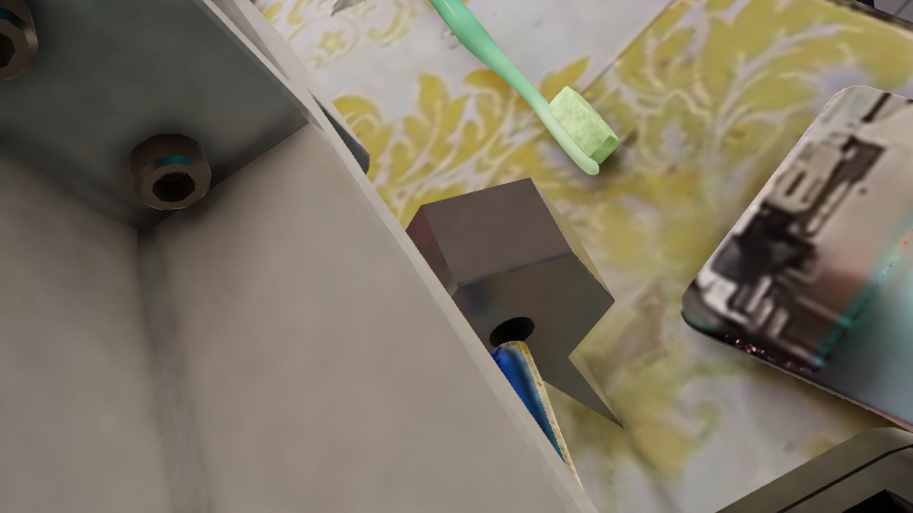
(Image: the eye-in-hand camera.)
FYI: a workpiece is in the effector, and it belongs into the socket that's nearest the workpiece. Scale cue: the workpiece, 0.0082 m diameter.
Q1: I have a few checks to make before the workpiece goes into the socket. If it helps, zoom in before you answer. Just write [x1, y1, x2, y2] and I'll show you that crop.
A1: [420, 280, 580, 440]
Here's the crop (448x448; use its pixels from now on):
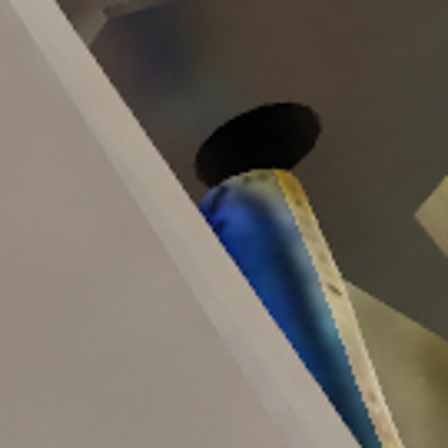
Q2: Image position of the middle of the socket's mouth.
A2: (257, 147)
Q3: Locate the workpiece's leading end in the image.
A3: (247, 202)
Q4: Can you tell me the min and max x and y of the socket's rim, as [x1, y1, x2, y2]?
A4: [194, 101, 320, 190]
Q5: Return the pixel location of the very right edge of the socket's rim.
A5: (320, 117)
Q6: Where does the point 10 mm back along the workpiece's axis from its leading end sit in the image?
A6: (292, 319)
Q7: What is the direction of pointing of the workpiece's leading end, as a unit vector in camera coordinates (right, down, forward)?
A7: [-0.27, -0.74, 0.61]
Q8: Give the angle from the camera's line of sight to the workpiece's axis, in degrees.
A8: 59 degrees
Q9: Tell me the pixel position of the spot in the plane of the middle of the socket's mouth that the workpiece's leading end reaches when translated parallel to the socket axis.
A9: (221, 146)
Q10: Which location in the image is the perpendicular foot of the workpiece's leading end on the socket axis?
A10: (284, 202)
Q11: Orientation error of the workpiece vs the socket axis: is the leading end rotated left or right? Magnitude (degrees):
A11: right, 3 degrees
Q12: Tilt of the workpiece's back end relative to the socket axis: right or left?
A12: left
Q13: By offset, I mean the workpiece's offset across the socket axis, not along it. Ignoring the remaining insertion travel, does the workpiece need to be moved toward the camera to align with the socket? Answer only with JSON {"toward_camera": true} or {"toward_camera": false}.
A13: {"toward_camera": false}
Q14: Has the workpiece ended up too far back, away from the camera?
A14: No
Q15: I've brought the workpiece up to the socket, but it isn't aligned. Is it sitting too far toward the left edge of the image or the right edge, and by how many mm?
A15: The left edge, 2 mm
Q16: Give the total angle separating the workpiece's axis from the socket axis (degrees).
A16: 3 degrees
